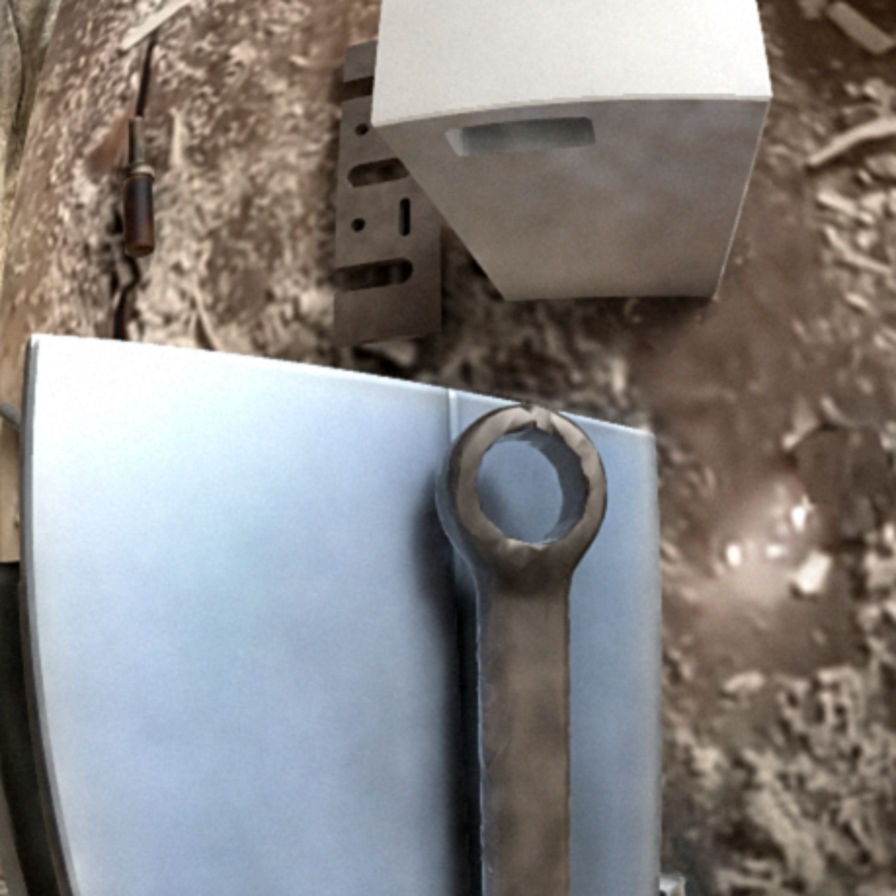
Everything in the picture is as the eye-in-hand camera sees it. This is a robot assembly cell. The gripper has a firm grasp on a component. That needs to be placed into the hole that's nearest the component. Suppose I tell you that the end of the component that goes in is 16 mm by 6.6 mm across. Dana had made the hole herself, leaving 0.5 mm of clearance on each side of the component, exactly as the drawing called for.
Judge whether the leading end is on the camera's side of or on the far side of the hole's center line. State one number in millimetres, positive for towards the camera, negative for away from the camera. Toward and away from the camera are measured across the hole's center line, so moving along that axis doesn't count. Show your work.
Leading end at [523, 409], hole at [520, 136]
Gap along the axis ≈ 34.9 mm
Pushed straight in, it lands at [520, 100]
Its miss has a component of 36.0 px towards the camera
Scale that way ≈ 4.38 px/mm
Offset = 36.0 / 4.38 = 8.2 mm
Answer: 8.2
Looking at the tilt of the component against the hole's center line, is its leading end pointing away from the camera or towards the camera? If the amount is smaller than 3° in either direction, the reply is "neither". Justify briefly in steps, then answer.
If it were straight, the component would be seen about 82° from end-on
It's seen about 75° from end-on
Its tail end leans 82 - 75 = 7° towards the camera, so its leading end points away from the camera
Answer: Away
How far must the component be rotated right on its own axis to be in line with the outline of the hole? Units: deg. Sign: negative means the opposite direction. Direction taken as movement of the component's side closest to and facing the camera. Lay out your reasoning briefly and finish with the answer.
Across its leading end, its midline runs from [477, 404] to [566, 414]
Matched to the hole, that would run from [476, 411] to [571, 407]
So it's rolled about 32° right
Answer: -32
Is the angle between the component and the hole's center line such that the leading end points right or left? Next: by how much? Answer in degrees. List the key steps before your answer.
Leading end at [523, 409]
30 mm back along its center line: [520, 722]
If it were straight, that would be at [524, 713]
The difference has a component of 4.0 px left
At about 10.24 px/mm, that's 4.0 / 10.24 = 0.4 mm
Its tail end leans asin(0.4 / 30) = 1° that way, so its leading end points right
Answer: 1° right
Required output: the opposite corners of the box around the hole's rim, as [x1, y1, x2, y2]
[441, 115, 596, 158]
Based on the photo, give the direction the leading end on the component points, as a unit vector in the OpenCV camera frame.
[0.01, -1.00, -0.01]
